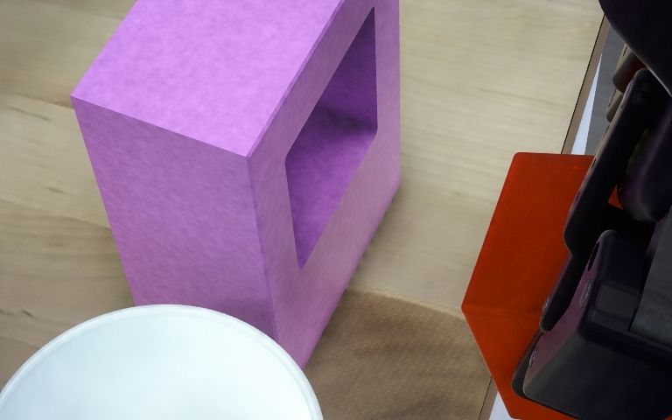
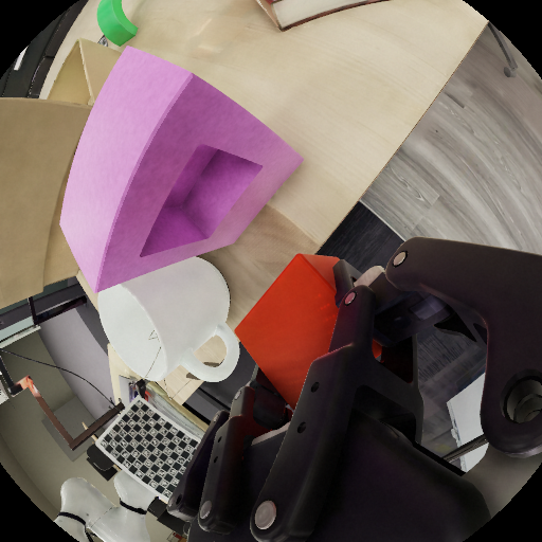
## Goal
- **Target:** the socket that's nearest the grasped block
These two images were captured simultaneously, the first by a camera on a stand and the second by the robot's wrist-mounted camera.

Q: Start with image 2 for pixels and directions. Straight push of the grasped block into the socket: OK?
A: Not yet. Tilt the grasped block's rear end 3° right and 20° to the far side, pivoting on its leading end. Move the grasped block 25.1 mm to the near side. Then push it straight in.
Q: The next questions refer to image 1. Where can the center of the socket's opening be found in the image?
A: (335, 143)
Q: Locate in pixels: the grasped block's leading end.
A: (509, 287)
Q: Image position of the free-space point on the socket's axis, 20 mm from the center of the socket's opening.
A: (404, 166)
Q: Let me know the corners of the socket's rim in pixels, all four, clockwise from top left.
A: (374, 4), (377, 131), (298, 276), (284, 157)
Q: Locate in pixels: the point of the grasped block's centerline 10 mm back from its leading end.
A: (545, 289)
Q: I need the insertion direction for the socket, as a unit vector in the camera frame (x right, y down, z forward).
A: [-0.91, -0.32, 0.27]
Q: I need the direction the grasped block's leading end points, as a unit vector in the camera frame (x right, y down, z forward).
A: [-0.88, -0.05, 0.47]
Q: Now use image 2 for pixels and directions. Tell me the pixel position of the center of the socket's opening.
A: (204, 205)
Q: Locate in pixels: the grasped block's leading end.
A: (288, 289)
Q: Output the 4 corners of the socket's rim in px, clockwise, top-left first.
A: (199, 143), (263, 166), (209, 238), (137, 258)
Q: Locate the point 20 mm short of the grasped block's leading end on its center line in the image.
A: (313, 318)
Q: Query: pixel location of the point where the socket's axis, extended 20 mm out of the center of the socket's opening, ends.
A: (233, 234)
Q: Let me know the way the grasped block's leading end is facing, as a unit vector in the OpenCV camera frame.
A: [-0.60, -0.70, 0.39]
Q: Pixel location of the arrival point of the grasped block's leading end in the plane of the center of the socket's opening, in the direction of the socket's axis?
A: (219, 218)
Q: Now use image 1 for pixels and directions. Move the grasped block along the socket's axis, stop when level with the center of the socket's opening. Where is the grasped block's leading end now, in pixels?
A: (323, 220)
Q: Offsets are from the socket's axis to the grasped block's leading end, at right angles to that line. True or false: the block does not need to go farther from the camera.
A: True
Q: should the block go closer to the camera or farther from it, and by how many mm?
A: closer to the camera, 13.6 mm
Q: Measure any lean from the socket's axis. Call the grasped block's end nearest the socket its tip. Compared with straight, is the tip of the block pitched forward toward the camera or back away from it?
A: The tip is pitched back away from the camera.
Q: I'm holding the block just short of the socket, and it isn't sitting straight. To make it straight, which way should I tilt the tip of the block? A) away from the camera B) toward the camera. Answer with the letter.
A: B
